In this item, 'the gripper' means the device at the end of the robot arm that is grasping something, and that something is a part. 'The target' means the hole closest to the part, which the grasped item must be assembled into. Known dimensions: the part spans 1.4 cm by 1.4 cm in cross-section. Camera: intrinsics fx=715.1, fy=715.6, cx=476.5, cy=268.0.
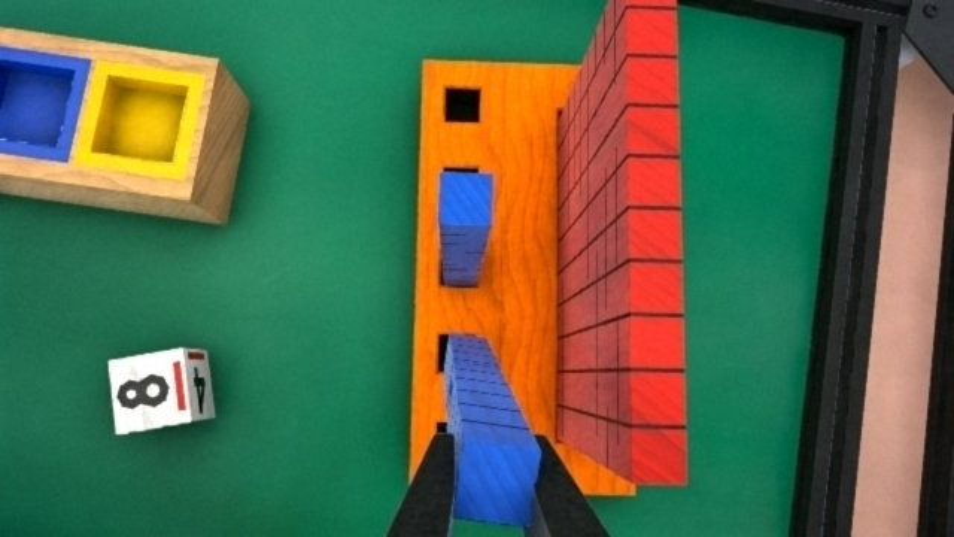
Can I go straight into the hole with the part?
No. Tilt the part's top 11° toward the top of the picture, pivoting on its bottom. Twist it 7° counterclockwise, as seen from its top. Shift the part 3 mm left and 1 mm toward the top of the picture. Then slide it straight in.
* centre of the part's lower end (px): x=465, y=353
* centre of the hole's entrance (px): x=457, y=353
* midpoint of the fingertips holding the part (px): x=488, y=439
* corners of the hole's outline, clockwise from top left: x=437, y=332, x=477, y=333, x=476, y=373, x=436, y=372
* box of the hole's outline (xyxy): [436, 332, 477, 373]
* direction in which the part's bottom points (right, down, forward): [-0.06, -0.04, 1.00]
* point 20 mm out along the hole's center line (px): x=457, y=351
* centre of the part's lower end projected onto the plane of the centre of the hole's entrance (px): x=463, y=356
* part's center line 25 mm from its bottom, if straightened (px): x=466, y=351
